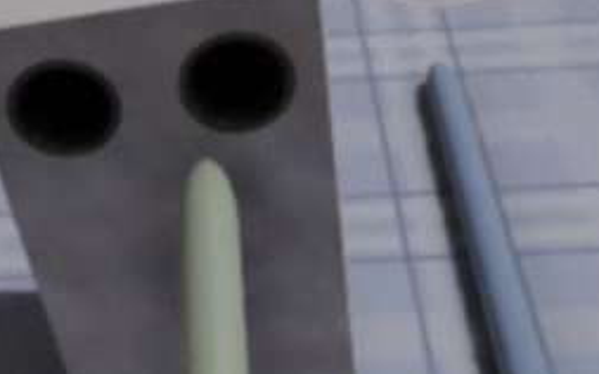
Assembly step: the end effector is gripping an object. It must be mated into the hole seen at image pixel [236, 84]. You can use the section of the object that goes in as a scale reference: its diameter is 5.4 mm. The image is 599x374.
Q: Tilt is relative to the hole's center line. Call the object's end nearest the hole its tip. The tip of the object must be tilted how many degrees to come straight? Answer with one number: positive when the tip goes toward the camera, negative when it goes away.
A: -14°
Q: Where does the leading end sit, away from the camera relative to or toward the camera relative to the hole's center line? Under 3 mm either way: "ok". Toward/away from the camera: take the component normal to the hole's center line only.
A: Away
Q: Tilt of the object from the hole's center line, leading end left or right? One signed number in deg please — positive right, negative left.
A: 0
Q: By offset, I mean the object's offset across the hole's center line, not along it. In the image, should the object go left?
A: No
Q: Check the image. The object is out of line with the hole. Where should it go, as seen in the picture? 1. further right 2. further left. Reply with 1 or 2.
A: 1
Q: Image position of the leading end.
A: (205, 162)
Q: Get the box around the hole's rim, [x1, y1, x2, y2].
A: [187, 40, 286, 125]
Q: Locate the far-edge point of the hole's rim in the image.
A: (238, 125)
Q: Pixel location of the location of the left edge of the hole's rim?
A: (187, 87)
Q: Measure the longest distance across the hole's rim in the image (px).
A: 100 px
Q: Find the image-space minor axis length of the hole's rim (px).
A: 85 px
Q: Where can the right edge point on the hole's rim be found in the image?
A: (286, 81)
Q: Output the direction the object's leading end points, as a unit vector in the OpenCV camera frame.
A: [-0.02, -0.86, 0.51]
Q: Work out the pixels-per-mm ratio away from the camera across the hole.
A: 9.8
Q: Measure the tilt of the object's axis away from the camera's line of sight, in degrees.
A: 50°
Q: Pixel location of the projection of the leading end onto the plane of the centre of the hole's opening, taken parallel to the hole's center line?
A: (205, 151)
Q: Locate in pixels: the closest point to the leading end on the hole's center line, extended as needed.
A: (237, 94)
